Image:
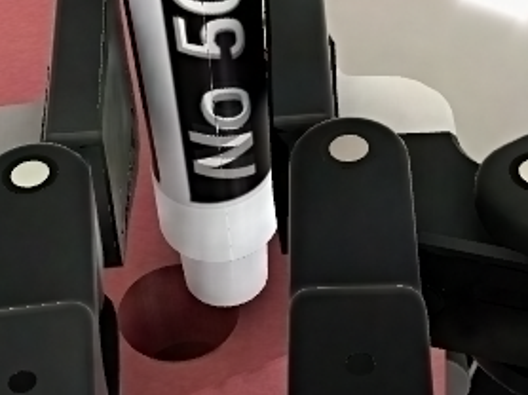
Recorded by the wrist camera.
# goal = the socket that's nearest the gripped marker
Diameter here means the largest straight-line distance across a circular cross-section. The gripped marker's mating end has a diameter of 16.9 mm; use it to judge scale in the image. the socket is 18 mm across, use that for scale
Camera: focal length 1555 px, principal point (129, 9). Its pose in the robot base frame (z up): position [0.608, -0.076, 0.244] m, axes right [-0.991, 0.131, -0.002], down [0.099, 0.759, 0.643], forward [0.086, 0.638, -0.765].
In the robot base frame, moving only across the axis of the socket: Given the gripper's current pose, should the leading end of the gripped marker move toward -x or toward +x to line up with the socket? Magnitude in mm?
+x, 8 mm

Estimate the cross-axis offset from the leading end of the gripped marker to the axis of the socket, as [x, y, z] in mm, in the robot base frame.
[7.7, 0.0, 1.9]

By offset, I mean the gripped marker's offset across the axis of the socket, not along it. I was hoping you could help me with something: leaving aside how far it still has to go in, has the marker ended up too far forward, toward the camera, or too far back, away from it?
back

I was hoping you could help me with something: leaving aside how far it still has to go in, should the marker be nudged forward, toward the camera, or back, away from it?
forward

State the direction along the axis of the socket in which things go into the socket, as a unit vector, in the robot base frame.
[0.00, 1.00, 0.00]

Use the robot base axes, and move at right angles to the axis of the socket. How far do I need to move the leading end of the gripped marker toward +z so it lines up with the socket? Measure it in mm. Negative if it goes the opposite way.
2

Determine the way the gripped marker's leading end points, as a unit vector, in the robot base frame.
[0.01, 1.00, -0.01]

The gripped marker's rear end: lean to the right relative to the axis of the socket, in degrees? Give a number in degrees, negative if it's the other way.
1

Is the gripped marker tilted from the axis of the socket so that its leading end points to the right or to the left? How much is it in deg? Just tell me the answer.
left, 1°

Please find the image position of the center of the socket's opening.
(178, 311)

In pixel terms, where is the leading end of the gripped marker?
(226, 273)

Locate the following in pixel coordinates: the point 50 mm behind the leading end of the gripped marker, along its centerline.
(195, 14)

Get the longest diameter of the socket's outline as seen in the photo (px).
123 px

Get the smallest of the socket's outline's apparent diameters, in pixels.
96 px

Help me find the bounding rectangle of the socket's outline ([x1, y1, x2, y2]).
[117, 264, 239, 361]

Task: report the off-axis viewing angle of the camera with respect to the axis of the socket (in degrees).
39°

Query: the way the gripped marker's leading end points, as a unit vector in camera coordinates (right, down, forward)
[0.12, 0.76, 0.64]

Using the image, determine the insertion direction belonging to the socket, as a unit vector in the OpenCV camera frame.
[0.13, 0.76, 0.64]

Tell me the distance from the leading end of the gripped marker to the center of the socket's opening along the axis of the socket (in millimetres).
5 mm

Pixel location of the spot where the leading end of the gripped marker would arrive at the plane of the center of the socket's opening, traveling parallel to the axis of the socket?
(229, 297)
